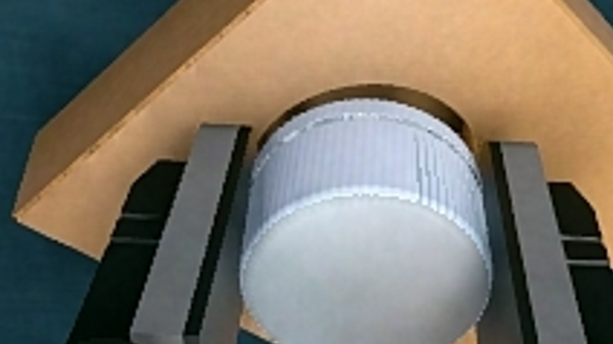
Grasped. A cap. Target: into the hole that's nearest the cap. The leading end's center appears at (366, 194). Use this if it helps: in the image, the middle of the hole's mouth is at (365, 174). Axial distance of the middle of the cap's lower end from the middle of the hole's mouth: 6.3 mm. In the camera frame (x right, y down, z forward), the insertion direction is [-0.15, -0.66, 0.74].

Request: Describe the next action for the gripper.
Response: Swing the cap's back end 6° right and 8° to the far side, pivoting on its leading end. Shift the cap 2.3 mm to the far side. Then slide it straight in.
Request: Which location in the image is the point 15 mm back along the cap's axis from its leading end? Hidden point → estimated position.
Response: (363, 270)
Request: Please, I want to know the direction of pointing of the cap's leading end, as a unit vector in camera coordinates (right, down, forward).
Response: [-0.03, -0.56, 0.83]
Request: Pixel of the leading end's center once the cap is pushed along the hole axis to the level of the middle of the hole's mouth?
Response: (362, 163)
